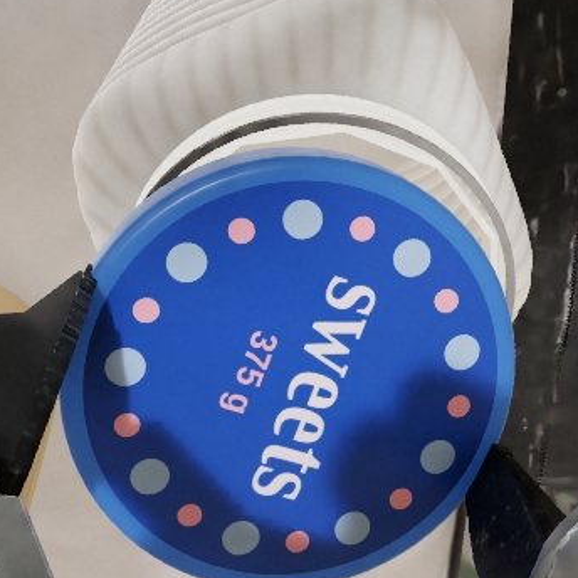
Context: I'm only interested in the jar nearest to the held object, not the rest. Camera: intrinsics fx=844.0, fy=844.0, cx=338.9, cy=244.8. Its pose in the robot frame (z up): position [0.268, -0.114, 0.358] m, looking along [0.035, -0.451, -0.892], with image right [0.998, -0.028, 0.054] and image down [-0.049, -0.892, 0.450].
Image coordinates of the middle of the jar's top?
(317, 306)
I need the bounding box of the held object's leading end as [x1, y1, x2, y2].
[63, 146, 495, 558]
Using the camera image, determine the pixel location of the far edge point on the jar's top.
(321, 462)
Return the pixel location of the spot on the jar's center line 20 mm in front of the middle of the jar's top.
(320, 359)
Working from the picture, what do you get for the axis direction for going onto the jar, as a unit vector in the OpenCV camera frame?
[-0.05, -0.45, 0.89]
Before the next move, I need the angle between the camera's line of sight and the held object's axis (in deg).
22°
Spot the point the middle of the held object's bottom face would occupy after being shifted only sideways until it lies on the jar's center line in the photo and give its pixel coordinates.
(319, 339)
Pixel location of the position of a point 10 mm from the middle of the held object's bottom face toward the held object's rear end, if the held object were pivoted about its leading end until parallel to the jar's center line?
(290, 393)
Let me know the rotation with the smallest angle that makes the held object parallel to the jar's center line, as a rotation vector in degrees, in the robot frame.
[14, -9, 0]
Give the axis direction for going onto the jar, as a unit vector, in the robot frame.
[0.00, 0.00, -1.00]
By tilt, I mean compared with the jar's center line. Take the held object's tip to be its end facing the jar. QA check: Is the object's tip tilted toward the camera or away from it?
The tip is tilted 14° away from the camera.
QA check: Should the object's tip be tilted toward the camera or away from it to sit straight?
The tip should be tilted 14° toward the camera.
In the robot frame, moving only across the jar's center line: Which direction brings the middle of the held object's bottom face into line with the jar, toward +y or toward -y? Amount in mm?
+y, 5.4 mm
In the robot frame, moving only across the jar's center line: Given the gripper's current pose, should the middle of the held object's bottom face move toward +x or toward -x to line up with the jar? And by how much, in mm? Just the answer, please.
+x, 6.1 mm
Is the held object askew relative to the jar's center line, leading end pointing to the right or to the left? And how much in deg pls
Left, 8°
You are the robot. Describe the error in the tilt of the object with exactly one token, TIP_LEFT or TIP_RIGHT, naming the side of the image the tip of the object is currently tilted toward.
TIP_LEFT
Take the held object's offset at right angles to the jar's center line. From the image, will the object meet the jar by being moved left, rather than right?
No
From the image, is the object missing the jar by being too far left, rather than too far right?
Yes
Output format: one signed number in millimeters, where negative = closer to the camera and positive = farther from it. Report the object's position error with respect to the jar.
5.6
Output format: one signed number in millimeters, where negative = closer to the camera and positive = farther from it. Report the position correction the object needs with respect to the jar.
-5.6
